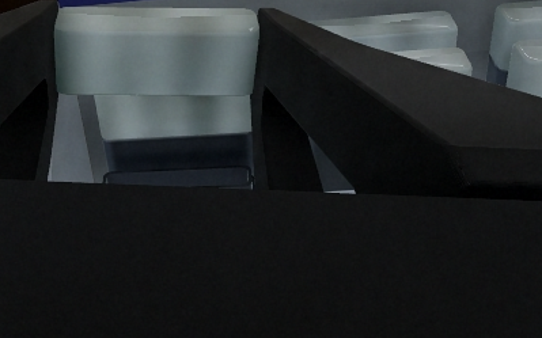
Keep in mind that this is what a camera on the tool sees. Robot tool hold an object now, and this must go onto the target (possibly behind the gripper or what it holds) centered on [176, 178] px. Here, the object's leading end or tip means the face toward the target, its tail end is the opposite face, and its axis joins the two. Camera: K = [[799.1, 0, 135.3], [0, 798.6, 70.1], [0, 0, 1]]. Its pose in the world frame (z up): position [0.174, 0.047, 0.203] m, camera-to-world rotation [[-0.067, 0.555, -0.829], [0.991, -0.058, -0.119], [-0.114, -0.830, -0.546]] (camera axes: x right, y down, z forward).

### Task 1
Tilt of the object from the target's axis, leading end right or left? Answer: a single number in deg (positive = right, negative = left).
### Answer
-7
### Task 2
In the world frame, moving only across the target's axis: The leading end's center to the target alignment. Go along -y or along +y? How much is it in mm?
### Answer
0.2 mm +y
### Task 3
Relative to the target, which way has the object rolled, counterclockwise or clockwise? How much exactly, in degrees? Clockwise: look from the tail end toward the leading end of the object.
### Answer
4° counterclockwise
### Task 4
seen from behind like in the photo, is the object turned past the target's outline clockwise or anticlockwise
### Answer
anticlockwise
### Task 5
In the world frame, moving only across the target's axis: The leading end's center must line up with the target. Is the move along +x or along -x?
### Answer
-x
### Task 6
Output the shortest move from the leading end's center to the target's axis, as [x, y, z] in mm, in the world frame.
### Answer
[-15.4, 0.2, 0.0]
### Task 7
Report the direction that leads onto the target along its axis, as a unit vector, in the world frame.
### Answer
[0.00, 0.00, -1.00]
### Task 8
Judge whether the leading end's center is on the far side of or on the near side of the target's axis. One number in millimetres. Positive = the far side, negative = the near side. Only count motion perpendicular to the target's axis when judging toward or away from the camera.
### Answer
-15.3
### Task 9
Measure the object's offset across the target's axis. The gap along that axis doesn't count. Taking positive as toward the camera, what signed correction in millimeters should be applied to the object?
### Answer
-15.3 mm
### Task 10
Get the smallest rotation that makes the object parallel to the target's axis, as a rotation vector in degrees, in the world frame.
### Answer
[7, 1, 0]
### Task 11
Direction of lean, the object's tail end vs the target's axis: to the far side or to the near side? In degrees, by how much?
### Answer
0°
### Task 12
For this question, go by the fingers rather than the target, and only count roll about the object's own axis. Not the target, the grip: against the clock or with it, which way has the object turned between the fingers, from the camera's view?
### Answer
against
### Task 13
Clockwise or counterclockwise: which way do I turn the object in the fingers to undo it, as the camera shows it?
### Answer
clockwise
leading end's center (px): (154, 82)
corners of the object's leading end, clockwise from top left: (58, 67), (249, 69), (255, 97), (53, 95)
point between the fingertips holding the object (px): (156, 40)
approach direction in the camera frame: [0.11, 0.83, 0.55]
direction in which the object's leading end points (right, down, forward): [-0.01, 0.84, 0.54]
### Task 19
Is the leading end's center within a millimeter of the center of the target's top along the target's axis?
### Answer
no
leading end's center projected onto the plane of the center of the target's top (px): (173, 233)
